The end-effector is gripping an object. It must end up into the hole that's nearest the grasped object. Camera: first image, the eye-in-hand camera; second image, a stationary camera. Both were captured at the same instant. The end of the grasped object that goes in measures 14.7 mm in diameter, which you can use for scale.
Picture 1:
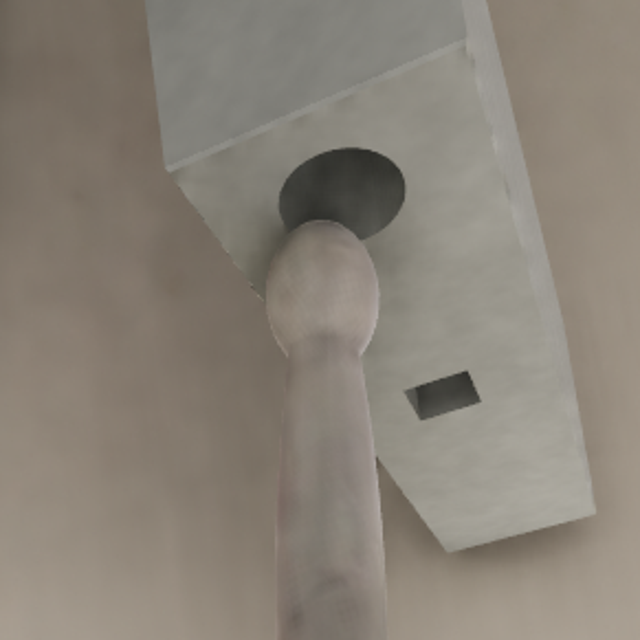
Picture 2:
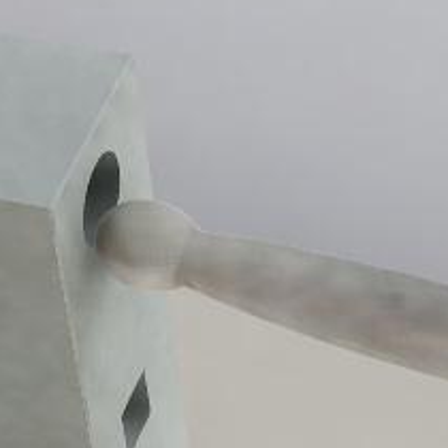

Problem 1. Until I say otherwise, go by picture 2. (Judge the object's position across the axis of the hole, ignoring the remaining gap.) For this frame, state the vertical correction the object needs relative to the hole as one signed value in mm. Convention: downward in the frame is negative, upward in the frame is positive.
+5.0 mm
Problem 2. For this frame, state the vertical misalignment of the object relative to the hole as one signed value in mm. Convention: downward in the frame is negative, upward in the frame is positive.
-5.0 mm
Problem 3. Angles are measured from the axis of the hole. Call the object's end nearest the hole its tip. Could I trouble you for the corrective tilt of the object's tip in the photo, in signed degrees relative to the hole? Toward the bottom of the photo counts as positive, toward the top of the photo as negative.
+5°
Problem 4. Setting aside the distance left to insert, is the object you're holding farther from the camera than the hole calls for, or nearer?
Nearer
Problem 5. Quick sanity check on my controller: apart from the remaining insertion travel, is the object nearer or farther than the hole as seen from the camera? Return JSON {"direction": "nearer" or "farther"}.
{"direction": "nearer"}
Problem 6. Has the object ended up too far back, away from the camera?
No
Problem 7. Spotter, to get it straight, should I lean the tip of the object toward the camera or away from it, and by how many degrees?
Toward the camera, 4°
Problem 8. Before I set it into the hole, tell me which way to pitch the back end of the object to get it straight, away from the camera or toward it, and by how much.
Away from the camera by 4°
